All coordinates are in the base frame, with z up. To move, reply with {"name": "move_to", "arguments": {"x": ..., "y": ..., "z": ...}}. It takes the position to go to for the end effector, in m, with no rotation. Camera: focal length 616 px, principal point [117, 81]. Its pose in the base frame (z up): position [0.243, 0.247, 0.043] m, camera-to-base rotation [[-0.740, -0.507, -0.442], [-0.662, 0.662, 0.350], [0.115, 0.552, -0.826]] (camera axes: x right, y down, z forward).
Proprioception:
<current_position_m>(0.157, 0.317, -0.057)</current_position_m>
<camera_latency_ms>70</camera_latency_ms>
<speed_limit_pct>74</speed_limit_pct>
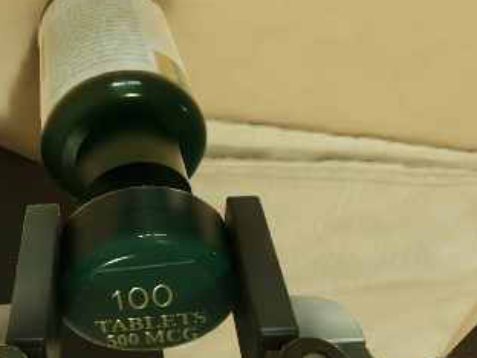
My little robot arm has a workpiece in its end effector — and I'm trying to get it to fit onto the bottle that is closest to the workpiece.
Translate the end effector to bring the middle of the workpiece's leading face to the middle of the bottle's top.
{"name": "move_to", "arguments": {"x": 0.150, "y": 0.323, "z": -0.078}}

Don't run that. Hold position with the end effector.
{"name": "move_to", "arguments": {"x": 0.157, "y": 0.317, "z": -0.057}}
